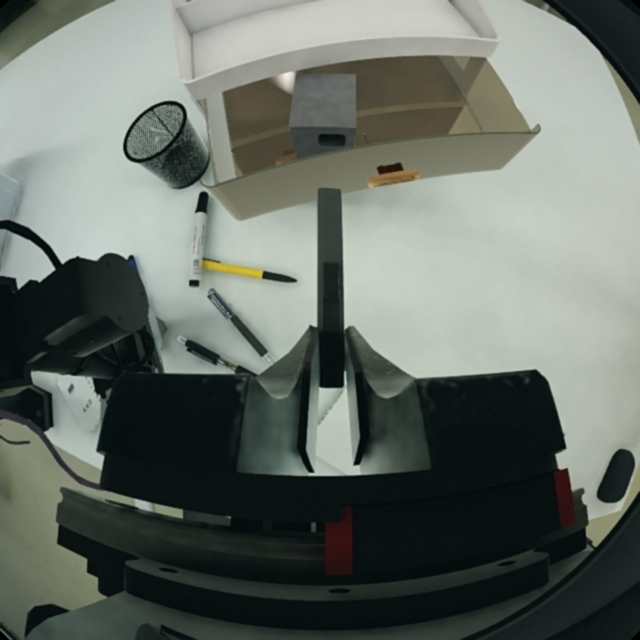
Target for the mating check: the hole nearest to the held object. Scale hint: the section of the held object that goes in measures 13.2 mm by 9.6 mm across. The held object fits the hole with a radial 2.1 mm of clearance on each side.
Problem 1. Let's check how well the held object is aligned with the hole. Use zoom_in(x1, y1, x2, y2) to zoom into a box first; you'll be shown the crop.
zoom_in(240, 70, 480, 310)
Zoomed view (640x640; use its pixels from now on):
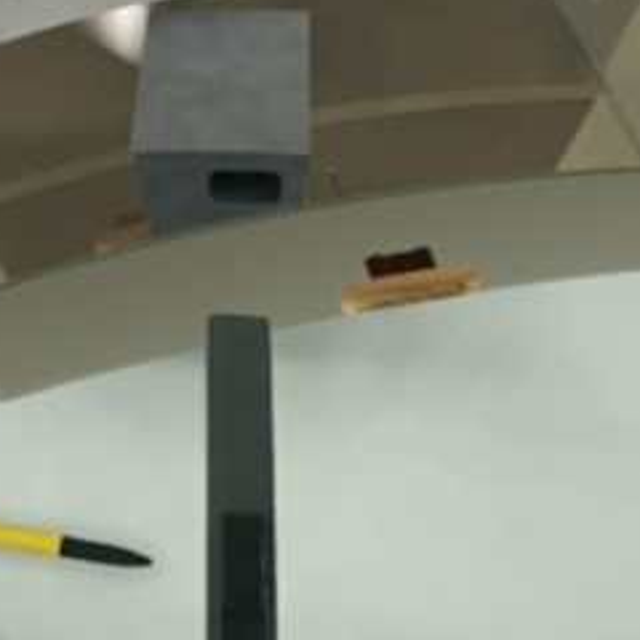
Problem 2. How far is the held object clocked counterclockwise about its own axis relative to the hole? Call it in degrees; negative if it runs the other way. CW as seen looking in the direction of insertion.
-7
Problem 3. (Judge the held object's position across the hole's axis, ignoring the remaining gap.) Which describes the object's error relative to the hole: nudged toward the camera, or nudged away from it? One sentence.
It's nudged toward the camera.
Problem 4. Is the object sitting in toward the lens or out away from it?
in
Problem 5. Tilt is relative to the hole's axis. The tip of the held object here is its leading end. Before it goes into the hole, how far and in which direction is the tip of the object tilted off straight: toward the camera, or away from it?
5° away from the camera
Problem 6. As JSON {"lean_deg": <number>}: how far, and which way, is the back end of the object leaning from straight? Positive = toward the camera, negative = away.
{"lean_deg": 5}
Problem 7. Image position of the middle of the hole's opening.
(244, 187)
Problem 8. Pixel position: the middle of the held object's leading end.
(237, 322)
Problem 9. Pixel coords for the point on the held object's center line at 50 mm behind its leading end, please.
(239, 551)
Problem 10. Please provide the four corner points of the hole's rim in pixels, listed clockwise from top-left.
(206, 170), (282, 172), (281, 204), (209, 202)
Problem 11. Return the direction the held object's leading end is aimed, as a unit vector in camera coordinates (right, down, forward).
[0.00, -0.99, 0.11]
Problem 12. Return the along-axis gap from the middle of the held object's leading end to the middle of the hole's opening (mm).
41.8 mm
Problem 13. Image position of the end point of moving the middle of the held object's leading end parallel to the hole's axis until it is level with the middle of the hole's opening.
(244, 164)
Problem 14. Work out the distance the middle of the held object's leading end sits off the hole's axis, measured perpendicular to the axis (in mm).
9.5 mm
